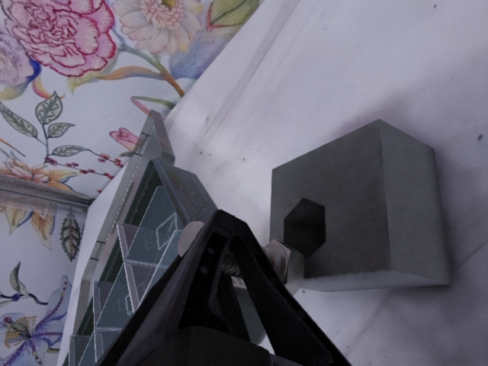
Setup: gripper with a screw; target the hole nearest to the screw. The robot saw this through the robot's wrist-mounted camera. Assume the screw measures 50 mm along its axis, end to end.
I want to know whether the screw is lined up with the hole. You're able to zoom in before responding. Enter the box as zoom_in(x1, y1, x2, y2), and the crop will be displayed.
zoom_in(110, 66, 410, 366)
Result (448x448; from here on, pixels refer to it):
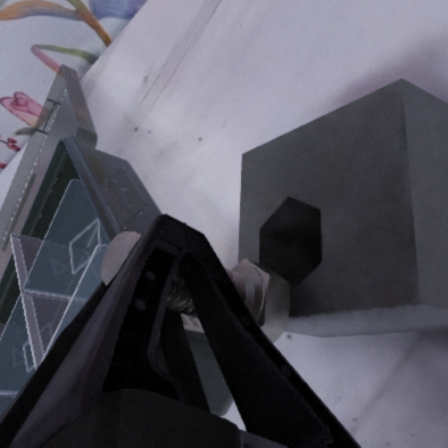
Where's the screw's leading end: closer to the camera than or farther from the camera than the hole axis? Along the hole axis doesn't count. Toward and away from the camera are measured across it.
closer
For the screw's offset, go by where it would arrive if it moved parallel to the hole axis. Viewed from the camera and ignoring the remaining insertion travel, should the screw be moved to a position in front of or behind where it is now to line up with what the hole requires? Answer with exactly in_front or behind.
behind
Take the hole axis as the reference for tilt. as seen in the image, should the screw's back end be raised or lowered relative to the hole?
it should be lowered.
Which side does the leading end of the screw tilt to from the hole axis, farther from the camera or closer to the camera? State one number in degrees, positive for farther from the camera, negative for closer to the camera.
0
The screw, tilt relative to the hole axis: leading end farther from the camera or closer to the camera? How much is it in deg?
0°
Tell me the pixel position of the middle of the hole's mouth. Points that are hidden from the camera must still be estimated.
(288, 243)
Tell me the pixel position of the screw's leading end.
(261, 311)
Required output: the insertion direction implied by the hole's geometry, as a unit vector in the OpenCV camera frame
[0.82, 0.26, 0.52]
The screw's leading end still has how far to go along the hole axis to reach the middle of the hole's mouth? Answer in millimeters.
6.1 mm
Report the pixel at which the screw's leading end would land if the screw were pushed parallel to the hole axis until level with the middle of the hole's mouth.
(277, 314)
